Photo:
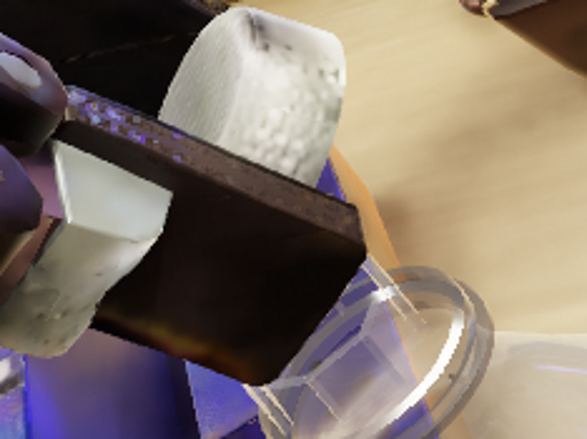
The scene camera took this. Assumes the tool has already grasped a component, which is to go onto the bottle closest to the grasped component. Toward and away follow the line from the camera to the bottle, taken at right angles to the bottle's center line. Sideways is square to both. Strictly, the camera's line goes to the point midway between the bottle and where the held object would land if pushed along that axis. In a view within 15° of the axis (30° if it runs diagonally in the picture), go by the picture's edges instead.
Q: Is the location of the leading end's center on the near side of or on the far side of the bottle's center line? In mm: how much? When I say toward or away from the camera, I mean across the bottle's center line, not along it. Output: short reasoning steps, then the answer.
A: Leading end at [286, 143], bottle at [308, 319]
Gap along the axis ≈ 14.8 mm
Pushed straight on, it lands at [356, 232]
Its miss has a component of 37.1 px to the far side
Scale that way ≈ 4.61 px/mm
Offset = 37.1 / 4.61 = 8.0 mm
Answer: 8.0 mm to the far side
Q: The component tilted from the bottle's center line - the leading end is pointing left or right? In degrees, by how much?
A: 29° right
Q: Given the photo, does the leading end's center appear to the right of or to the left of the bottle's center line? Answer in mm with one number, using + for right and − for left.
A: 10.4
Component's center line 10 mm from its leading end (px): [205, 113]
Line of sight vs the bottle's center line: 58°
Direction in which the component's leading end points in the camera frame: [0.84, 0.32, 0.43]
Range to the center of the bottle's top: 22.0 cm
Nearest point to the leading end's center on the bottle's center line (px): [233, 229]
